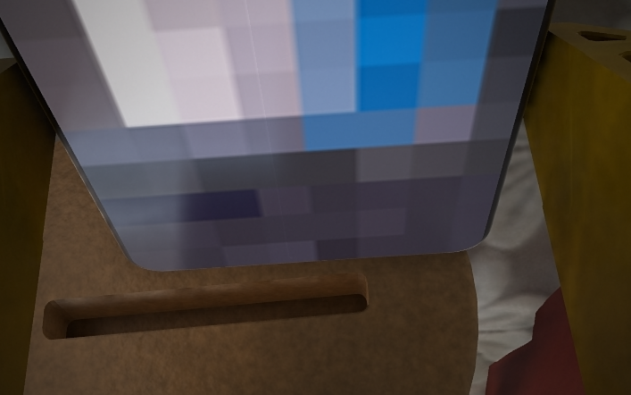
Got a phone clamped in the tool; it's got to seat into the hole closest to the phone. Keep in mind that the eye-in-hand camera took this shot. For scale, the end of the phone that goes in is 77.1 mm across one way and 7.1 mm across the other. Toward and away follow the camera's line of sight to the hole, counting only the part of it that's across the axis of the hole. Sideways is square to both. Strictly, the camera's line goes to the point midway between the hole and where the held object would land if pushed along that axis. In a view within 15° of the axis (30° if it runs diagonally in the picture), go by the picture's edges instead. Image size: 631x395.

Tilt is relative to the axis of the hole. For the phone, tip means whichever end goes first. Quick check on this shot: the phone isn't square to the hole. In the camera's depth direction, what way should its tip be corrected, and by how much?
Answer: Away from the camera, 5°
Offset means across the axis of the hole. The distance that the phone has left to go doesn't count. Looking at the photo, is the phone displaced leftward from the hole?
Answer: No
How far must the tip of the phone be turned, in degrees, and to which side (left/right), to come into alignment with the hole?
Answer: 3 degrees, right
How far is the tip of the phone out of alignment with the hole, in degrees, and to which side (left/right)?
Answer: 3 degrees, left
